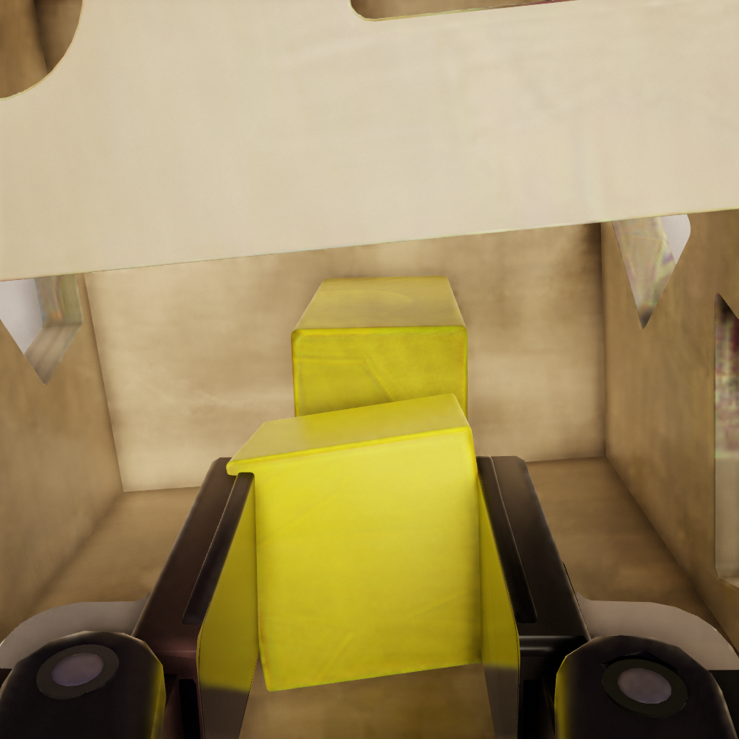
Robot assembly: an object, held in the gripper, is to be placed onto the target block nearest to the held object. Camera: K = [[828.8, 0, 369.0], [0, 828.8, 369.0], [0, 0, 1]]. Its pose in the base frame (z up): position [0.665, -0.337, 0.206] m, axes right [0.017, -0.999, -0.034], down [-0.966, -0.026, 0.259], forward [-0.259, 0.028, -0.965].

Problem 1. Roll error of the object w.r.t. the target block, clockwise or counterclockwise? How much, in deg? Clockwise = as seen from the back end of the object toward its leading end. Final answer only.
counterclockwise, 7.7 degrees
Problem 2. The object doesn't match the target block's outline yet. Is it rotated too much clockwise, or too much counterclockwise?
It's rotated too much counterclockwise.
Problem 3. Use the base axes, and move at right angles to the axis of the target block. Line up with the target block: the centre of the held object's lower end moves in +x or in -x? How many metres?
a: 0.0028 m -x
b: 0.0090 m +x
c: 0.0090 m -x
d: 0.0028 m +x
b
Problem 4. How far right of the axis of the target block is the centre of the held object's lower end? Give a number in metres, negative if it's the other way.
-0.0002
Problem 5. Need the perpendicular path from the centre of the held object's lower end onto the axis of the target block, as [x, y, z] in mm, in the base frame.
[9.0, -0.6, 0.0]
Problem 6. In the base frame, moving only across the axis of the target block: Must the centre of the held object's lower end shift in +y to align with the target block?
no
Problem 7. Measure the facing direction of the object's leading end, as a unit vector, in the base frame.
[-0.15, 0.00, -0.99]
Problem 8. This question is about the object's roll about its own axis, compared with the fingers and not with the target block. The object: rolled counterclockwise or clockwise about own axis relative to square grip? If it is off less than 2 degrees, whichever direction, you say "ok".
counterclockwise
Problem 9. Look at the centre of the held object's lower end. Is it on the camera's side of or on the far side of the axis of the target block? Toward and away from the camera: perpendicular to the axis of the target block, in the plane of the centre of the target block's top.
far side
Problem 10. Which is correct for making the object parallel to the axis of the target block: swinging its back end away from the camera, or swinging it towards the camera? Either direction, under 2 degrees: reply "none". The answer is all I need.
away
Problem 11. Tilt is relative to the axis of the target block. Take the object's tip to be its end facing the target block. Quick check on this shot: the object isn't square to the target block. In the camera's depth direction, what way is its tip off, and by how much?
Away from the camera, 8.4°
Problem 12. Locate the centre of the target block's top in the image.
(380, 413)
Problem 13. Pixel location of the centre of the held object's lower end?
(372, 499)
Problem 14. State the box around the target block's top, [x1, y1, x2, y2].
[288, 326, 468, 494]
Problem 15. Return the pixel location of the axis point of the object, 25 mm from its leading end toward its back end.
(367, 555)
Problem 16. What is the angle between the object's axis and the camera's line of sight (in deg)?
15.6 degrees
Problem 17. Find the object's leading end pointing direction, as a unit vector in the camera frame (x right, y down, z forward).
[0.03, -0.12, 0.99]
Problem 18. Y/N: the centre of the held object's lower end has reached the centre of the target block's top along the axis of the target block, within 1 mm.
no
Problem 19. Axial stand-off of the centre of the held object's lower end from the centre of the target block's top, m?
0.0150 m
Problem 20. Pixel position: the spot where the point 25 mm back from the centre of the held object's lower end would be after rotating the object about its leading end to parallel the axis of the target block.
(366, 583)
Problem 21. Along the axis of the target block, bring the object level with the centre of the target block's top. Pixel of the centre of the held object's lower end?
(375, 463)
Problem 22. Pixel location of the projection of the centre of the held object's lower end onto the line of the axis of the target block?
(378, 444)
